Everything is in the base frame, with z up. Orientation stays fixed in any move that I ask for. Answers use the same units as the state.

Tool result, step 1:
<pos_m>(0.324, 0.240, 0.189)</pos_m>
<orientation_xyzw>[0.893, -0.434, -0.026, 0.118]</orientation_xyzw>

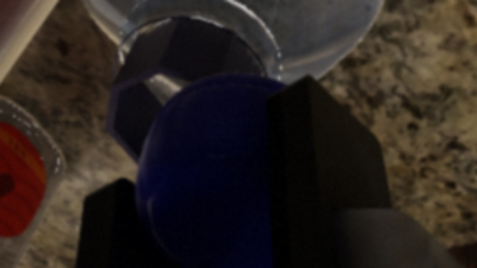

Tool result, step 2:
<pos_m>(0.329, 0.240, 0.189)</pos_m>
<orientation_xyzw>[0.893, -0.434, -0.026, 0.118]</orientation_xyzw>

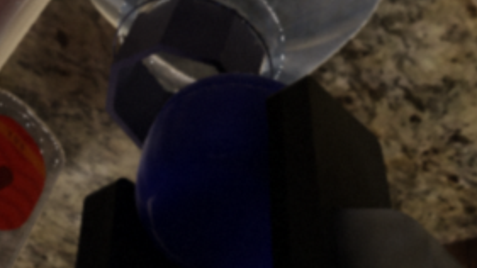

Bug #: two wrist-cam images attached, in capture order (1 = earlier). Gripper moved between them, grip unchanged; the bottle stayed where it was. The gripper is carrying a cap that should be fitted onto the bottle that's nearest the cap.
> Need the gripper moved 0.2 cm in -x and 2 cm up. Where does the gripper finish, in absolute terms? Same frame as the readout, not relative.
(0.327, 0.240, 0.209)
